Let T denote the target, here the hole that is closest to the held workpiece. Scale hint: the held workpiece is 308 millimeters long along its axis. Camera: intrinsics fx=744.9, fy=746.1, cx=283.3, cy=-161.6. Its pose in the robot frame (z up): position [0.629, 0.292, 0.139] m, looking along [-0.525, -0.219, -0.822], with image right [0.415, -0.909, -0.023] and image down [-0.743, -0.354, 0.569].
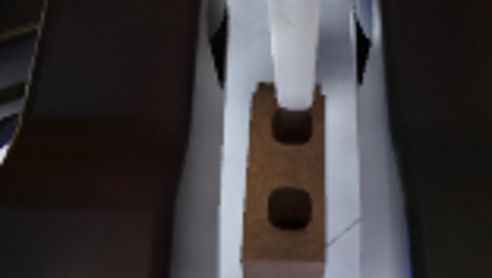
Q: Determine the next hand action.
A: Tilt the held workpiece's back end 8.8 degrees further from the camera, pivoting on its leading end. Move the held workpiece 5.3 mm nearer to the camera. Then slide it straight in.
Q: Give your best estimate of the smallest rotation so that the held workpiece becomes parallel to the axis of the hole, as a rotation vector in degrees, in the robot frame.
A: [-3, 8, -1]
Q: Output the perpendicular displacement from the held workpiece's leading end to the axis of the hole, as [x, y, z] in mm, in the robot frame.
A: [-1.3, 0.2, 5.2]
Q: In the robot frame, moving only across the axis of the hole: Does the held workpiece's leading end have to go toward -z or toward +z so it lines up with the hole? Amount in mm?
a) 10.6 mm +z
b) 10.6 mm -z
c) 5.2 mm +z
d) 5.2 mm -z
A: c
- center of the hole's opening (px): [292, 126]
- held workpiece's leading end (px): [295, 95]
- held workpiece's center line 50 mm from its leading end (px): [294, 39]
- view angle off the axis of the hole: 22.0 degrees
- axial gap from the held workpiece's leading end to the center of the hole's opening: 10.2 mm
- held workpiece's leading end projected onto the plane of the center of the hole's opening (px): [294, 109]
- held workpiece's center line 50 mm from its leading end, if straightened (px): [298, 11]
